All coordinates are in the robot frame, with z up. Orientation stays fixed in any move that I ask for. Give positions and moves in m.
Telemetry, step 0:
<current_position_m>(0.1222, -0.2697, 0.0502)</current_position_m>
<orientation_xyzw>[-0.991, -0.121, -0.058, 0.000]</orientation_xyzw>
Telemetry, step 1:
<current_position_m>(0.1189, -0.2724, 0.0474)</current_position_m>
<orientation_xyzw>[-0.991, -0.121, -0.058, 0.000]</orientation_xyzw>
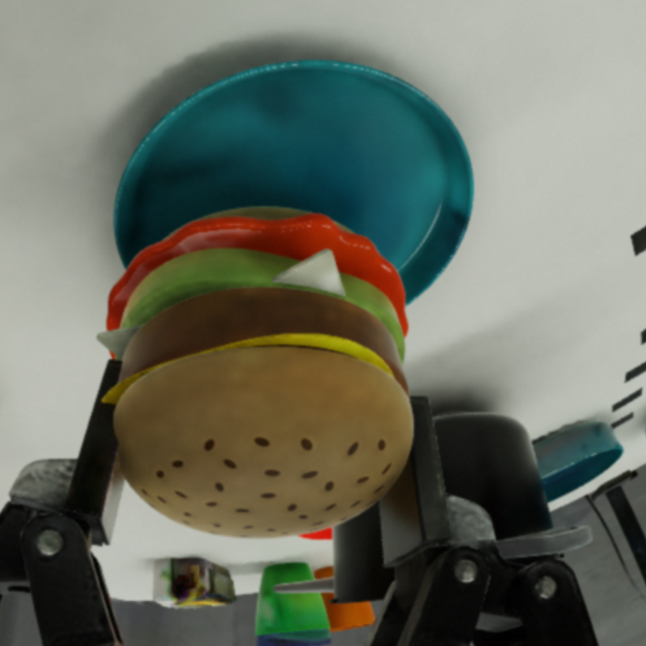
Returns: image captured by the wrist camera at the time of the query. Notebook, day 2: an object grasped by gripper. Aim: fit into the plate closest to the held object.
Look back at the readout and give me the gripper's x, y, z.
(0.1189, -0.2724, 0.0474)
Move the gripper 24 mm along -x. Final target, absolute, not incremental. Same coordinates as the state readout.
(0.0949, -0.2724, 0.0474)
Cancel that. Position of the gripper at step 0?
(0.1222, -0.2697, 0.0502)
